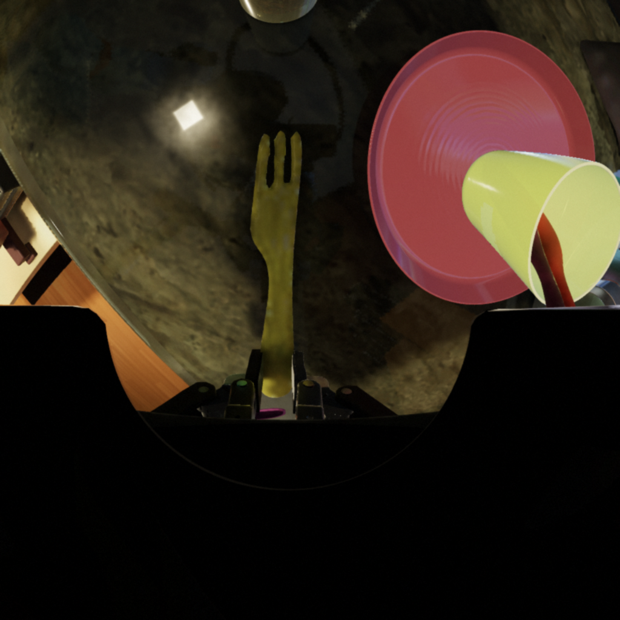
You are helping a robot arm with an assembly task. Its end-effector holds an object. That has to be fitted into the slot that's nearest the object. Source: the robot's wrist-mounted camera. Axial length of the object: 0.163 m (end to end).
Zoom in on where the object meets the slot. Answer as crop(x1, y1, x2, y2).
crop(200, 290, 380, 470)
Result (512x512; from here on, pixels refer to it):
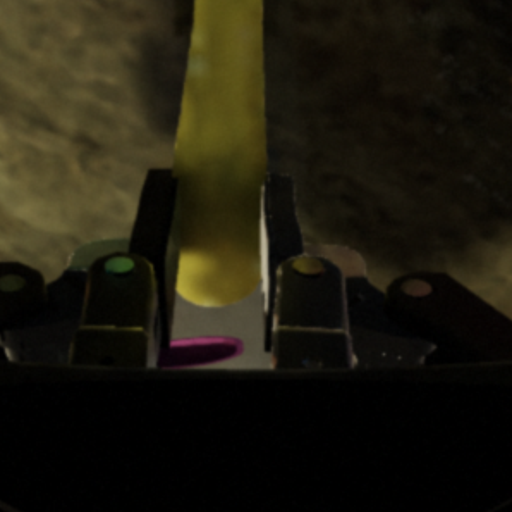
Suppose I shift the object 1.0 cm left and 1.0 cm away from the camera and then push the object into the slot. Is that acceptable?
Not yet. Tilt the object's rear end 7° left and 4° towards the camera, pivoting on its leading end. Then make that move, and guide it straight in.
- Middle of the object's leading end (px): (216, 304)
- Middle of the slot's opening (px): (186, 352)
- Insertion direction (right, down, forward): [0.04, 0.82, 0.57]
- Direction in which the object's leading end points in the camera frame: [-0.05, 0.87, 0.49]
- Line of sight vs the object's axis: 44°
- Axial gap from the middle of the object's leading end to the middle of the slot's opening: 2.9 cm
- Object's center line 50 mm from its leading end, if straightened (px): (187, 148)
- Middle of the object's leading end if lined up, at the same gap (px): (169, 284)
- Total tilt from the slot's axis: 8°
